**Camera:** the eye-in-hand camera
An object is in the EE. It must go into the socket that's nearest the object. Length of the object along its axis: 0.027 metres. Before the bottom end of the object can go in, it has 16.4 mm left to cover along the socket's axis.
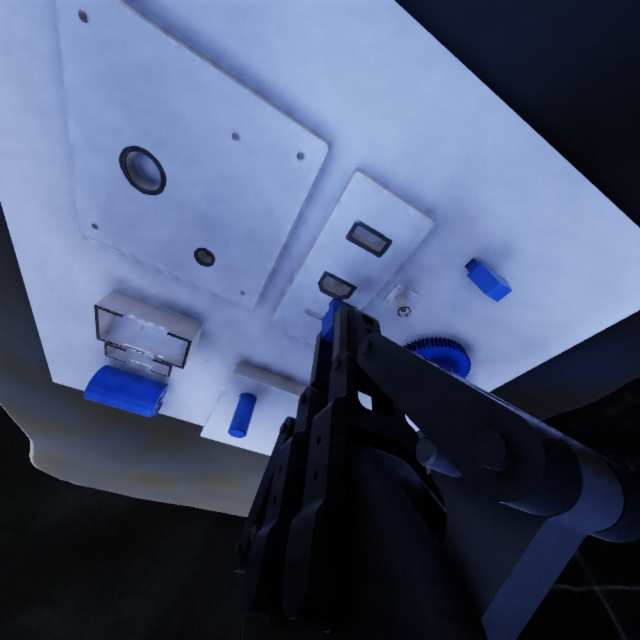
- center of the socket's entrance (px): [335, 287]
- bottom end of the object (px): [342, 307]
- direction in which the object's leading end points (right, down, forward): [0.02, -0.67, 0.75]
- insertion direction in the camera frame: [0.07, -0.65, 0.76]
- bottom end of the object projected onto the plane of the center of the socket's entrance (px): [342, 291]
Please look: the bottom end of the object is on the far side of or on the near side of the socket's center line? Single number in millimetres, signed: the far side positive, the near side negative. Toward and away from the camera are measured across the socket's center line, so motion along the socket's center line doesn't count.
3
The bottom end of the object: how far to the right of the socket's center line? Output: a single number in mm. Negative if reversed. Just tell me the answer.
5
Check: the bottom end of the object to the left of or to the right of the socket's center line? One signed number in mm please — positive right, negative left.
5
